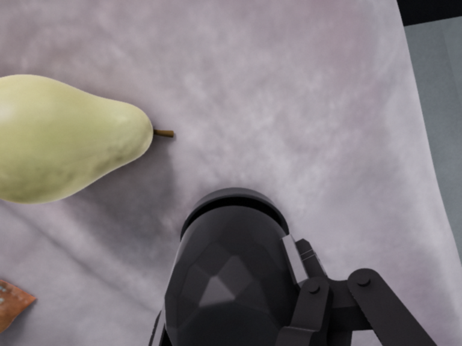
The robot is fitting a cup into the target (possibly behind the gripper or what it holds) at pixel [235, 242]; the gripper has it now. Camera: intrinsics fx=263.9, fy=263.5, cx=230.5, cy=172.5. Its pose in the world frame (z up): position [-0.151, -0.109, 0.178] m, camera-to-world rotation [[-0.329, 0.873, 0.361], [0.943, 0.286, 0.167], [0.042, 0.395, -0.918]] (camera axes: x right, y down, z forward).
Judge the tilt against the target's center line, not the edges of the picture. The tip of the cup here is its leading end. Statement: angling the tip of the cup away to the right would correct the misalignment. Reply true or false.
false

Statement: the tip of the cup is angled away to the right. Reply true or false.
true
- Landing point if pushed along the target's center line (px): (233, 237)

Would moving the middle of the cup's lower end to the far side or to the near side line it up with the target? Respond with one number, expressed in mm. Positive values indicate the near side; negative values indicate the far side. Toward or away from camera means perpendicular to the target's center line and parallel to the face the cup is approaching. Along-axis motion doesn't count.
-4.8

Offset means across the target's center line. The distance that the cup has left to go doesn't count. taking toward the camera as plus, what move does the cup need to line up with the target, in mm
-4.8 mm

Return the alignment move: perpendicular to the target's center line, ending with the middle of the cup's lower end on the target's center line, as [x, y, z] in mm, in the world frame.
[3.9, 3.0, 0.0]

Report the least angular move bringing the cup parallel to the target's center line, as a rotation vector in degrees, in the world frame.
[-7, 6, 0]

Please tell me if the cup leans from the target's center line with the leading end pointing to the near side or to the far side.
Far side
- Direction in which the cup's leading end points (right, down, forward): [0.03, -0.27, 0.96]
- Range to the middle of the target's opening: 20.7 cm
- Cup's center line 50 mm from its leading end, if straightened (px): (240, 326)

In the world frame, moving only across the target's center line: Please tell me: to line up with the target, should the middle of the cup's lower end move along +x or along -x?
+x
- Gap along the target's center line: 21.9 mm

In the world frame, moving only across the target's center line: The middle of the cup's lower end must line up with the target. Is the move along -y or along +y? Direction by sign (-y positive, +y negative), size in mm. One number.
-3.0
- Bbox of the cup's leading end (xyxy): [179, 205, 290, 303]
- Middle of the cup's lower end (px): (234, 257)
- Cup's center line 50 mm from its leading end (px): (232, 315)
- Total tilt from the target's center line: 9 degrees
